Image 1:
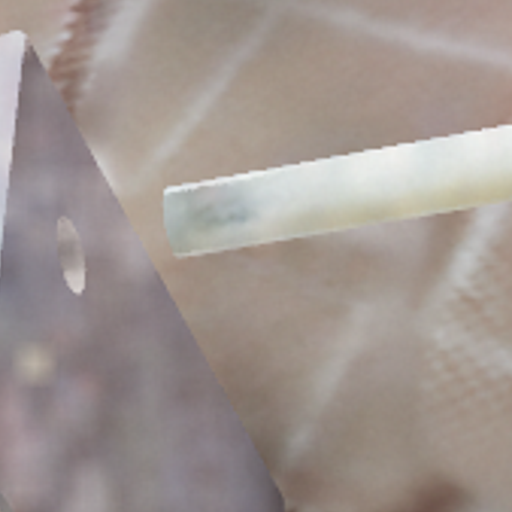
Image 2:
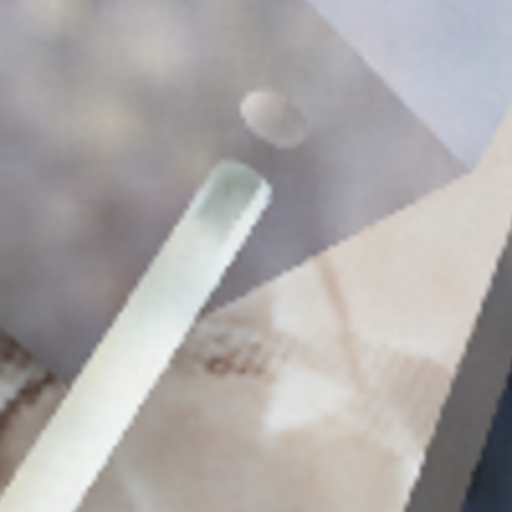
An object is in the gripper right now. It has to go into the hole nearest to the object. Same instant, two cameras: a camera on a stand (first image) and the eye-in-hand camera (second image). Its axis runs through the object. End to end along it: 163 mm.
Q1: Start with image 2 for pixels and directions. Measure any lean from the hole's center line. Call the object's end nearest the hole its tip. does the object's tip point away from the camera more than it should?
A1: no
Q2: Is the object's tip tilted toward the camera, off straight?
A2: Yes.
